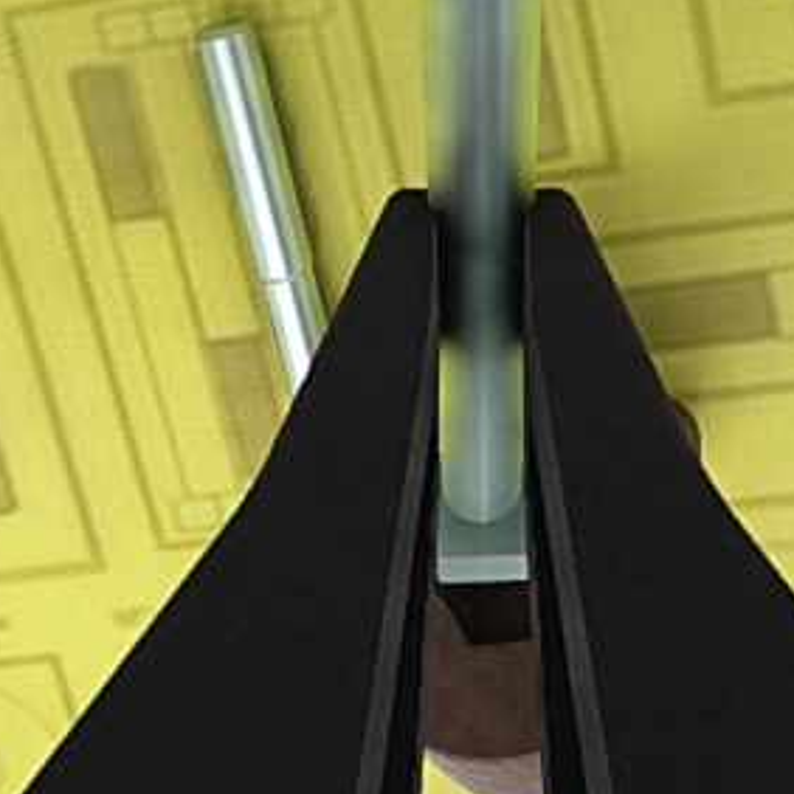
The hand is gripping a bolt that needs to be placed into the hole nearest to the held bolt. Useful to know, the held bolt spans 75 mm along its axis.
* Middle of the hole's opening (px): [500, 568]
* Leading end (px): [481, 514]
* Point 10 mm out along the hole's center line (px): [475, 534]
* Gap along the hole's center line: 22.3 mm
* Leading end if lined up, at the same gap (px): [442, 487]
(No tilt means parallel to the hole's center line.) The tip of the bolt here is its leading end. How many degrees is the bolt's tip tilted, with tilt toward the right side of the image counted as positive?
-14°
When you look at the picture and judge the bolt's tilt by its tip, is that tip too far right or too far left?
The tip is too far left.
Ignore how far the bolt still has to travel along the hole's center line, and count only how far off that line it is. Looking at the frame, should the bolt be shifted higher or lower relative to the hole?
Higher
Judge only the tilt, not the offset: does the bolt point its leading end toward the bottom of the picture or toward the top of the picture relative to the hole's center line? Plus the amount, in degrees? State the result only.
8° down
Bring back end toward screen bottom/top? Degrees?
Toward screen bottom, 8°
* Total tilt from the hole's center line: 16°
